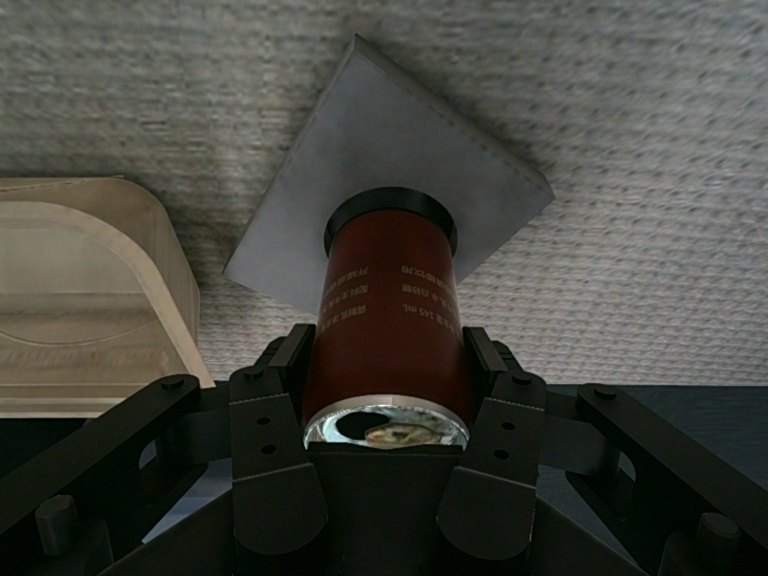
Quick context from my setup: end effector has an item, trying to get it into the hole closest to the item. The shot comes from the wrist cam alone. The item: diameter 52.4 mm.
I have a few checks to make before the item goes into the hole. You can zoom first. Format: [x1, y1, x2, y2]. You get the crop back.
[190, 110, 610, 530]
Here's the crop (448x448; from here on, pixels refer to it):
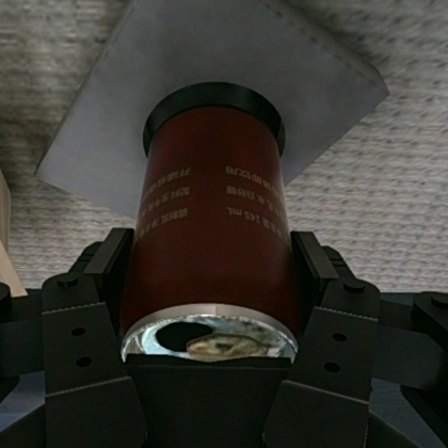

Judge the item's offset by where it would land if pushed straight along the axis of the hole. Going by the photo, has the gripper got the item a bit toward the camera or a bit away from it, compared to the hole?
A bit away from the camera, 5.6 mm.

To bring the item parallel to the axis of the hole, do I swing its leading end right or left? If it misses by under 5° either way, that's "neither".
neither

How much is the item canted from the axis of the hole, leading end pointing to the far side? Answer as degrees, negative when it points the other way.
1

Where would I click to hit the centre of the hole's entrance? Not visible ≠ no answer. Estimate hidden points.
(214, 144)

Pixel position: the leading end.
(213, 156)

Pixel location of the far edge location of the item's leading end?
(214, 201)

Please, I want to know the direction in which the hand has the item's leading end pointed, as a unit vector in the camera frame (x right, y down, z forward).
[0.02, -0.69, 0.72]

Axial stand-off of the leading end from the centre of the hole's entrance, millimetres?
1.2 mm

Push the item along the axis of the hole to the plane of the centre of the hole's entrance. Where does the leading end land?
(213, 154)

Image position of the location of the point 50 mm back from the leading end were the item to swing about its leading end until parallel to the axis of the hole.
(215, 254)
